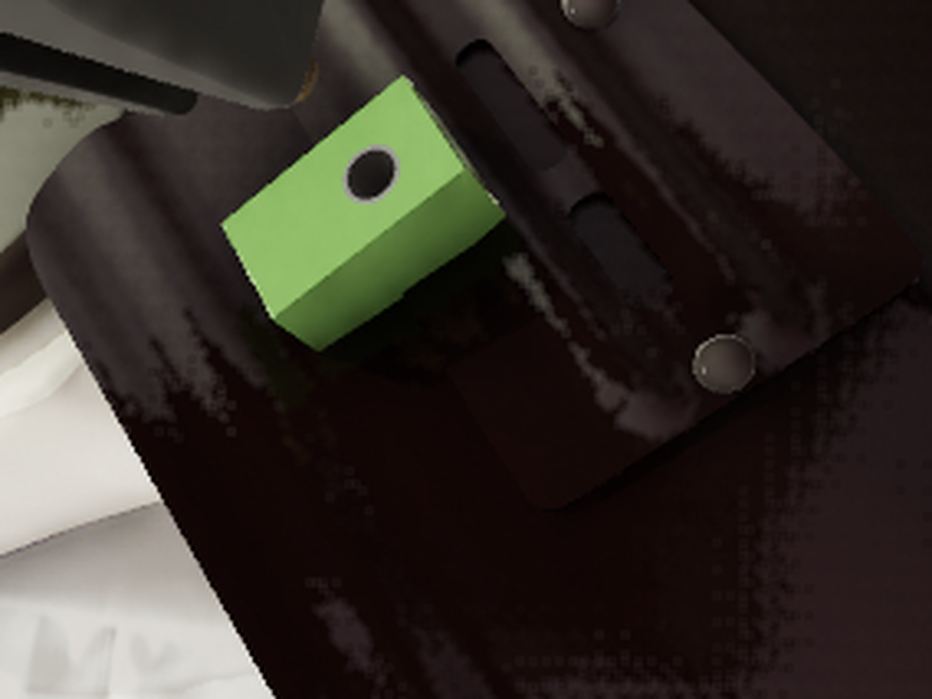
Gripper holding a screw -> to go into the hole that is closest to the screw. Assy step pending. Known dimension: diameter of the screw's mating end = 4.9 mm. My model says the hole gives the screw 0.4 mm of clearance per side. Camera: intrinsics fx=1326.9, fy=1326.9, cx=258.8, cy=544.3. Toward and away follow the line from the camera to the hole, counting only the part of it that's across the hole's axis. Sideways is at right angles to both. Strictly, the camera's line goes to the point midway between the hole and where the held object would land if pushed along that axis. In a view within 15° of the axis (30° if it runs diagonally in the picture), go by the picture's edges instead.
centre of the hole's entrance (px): [370, 174]
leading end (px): [298, 80]
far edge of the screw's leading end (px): [284, 65]
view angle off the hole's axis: 36.1°
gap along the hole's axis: 18 mm
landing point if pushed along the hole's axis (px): [374, 159]
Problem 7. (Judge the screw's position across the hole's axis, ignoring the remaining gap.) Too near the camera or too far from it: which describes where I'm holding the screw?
Too far from it.
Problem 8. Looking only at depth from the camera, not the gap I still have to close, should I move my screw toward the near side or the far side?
Toward the near side.
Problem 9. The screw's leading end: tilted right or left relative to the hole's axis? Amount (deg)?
Can't tell exactly from this view: somewhere between 9.0° left and 19.0° right. A closer look or another angle would help.
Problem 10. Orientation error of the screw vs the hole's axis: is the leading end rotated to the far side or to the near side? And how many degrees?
Unclear from this view: probably between 21.0° to the near side and 8.0° to the far side. I'd look again from closer, or from another side.
